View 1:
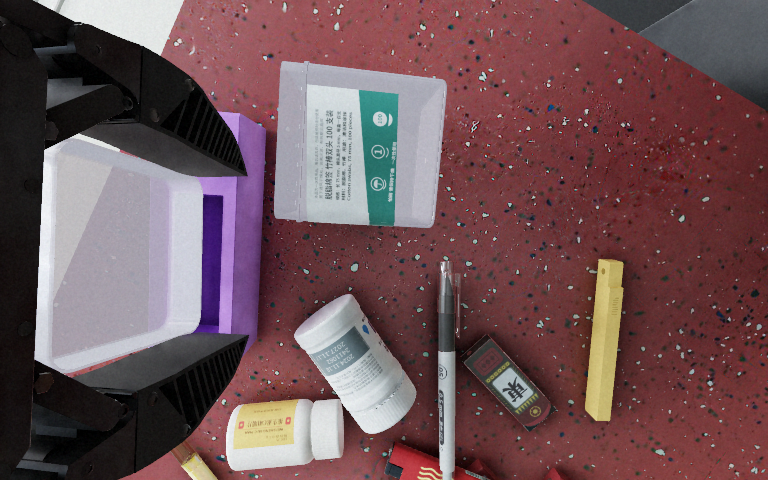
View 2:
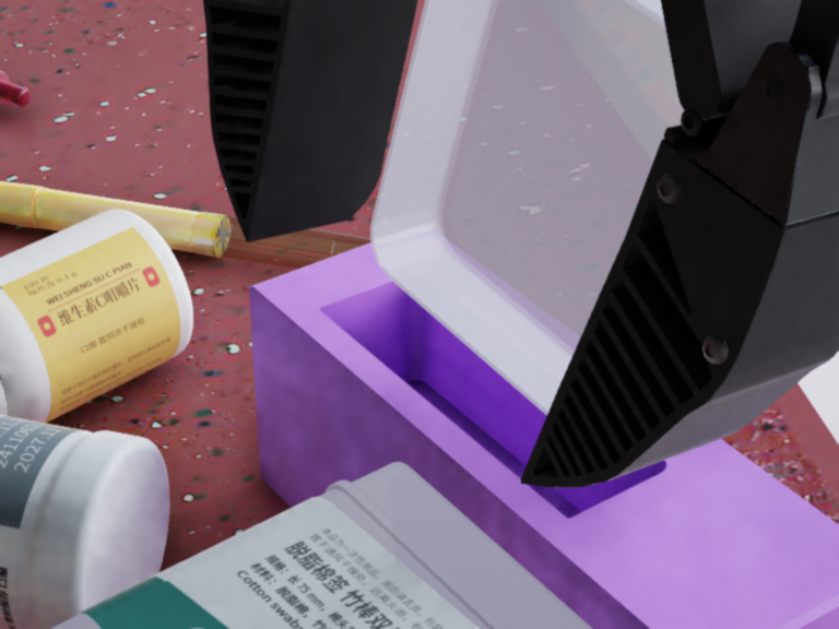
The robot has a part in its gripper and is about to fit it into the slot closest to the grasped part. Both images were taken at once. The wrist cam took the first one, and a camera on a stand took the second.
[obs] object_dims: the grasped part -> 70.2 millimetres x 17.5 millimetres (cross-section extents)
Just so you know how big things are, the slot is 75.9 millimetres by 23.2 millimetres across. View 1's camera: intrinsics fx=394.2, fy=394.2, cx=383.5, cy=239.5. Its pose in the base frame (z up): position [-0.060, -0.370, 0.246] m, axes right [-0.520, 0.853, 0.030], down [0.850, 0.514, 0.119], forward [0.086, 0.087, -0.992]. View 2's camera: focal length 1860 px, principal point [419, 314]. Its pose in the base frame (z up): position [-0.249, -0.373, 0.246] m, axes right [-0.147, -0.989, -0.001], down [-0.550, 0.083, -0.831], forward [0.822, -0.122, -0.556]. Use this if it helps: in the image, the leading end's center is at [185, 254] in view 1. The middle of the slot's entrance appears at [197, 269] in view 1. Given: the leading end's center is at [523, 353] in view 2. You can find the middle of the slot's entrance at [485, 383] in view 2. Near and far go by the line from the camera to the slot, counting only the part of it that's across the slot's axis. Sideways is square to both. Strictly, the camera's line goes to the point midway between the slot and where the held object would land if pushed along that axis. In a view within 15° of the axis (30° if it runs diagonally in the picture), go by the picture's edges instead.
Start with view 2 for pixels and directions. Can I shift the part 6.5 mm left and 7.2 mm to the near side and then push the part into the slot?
No. That move goes the wrong way. Tilt the part's rear end 12.6 degrees left, pivoting on its leading end. Roll it 5.0 degrees clockwise, as seen from its rear end. Move the part 6.5 mm left and 7.2 mm to the far side. Then push it straight in.
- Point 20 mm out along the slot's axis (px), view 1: [177, 278]
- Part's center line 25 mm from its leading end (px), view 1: [146, 254]
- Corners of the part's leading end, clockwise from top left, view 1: [169, 187], [203, 186], [201, 322], [166, 321]
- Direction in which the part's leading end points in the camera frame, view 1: [0.13, 0.04, 0.99]
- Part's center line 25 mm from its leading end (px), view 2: [561, 234]
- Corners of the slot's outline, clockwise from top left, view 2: [317, 308], [417, 271], [674, 467], [568, 518]
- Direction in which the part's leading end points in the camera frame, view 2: [-0.22, 0.80, 0.56]
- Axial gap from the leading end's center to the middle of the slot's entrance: 11.9 mm
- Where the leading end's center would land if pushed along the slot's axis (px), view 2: [521, 408]
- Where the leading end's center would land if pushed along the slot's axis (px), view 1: [196, 250]

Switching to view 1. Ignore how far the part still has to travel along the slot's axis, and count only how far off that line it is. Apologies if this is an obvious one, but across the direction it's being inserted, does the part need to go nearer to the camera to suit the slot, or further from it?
further

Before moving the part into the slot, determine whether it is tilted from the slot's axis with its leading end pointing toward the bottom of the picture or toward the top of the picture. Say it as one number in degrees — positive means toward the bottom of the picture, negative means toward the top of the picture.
11.5

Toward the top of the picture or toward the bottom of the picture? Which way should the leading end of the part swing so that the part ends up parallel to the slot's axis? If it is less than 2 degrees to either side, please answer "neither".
Up
